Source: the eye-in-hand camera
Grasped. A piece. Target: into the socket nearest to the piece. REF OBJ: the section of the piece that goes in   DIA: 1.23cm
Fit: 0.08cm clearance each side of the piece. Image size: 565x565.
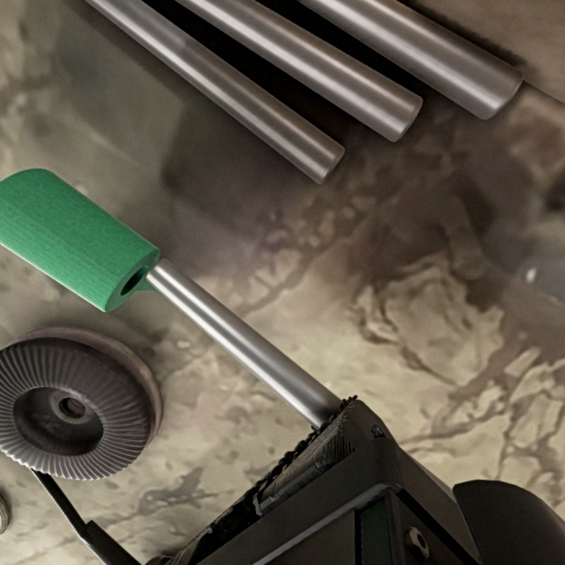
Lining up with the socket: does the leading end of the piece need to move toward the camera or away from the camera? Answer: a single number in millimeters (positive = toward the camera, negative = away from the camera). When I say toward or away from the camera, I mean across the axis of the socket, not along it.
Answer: -3.5
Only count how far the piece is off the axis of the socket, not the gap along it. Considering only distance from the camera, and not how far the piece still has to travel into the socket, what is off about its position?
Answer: It is too close to the camera
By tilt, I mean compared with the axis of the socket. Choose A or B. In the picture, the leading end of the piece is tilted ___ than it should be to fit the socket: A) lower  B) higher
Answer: B
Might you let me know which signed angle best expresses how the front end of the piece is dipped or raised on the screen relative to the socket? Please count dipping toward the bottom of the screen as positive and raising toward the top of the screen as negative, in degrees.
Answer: -5°
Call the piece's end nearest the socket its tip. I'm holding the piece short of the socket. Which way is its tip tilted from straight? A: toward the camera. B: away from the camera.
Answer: B
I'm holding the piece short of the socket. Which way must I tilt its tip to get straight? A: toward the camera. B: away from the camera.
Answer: A
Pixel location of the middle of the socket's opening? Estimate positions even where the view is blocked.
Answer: [134, 280]
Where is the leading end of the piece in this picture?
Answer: [154, 267]
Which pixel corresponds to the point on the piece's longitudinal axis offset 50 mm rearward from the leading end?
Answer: [257, 354]
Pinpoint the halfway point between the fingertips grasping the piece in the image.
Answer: [351, 422]
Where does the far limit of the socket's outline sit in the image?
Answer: [138, 282]
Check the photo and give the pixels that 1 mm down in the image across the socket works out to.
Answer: 2.8
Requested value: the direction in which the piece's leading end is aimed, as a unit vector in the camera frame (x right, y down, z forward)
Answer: [-0.74, -0.66, -0.11]
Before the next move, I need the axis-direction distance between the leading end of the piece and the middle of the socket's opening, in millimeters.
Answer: 3.3 mm
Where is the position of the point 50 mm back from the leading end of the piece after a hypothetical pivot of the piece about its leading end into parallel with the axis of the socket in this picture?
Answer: [263, 344]
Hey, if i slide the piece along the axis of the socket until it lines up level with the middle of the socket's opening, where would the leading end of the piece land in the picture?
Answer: [147, 262]
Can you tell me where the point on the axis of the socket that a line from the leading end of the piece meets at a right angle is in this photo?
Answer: [142, 285]
